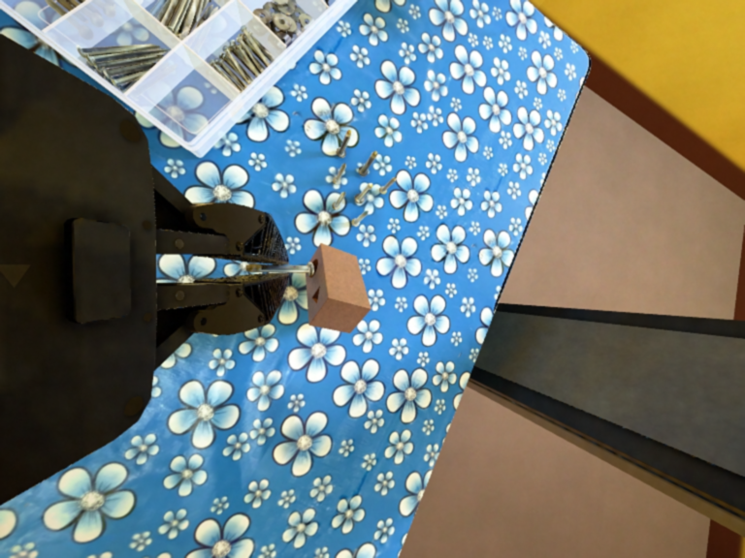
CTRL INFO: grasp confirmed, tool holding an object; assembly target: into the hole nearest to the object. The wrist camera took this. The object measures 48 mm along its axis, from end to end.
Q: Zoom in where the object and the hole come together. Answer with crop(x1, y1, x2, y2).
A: crop(250, 210, 350, 310)
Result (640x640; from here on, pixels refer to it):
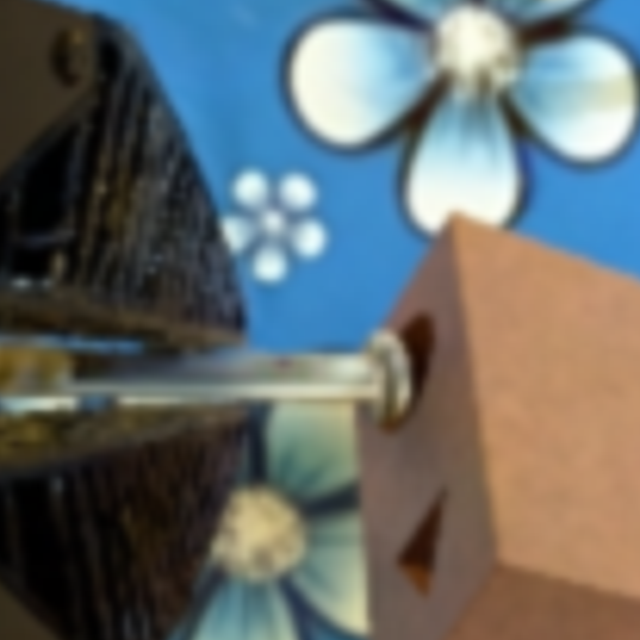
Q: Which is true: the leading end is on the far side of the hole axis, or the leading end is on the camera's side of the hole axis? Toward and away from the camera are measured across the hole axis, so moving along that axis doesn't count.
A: Camera's side
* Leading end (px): (401, 379)
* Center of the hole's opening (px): (405, 372)
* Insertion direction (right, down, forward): [0.81, 0.27, 0.52]
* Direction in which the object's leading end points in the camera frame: [0.83, 0.00, 0.55]
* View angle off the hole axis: 71°
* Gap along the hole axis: 3 mm
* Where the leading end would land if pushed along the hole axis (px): (424, 387)
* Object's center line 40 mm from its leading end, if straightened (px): (66, 275)
